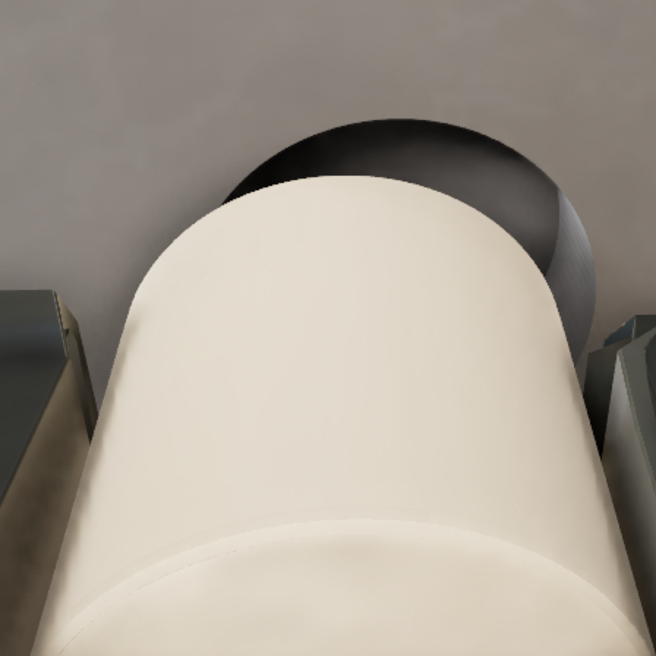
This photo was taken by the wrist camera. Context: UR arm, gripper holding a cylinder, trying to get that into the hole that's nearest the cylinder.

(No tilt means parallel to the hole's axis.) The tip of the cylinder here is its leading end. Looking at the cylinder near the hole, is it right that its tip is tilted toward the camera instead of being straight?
Yes
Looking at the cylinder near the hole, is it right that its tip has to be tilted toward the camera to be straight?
No
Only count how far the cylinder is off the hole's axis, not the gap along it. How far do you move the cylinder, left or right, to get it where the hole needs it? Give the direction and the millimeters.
4 mm right
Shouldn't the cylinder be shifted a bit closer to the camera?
No
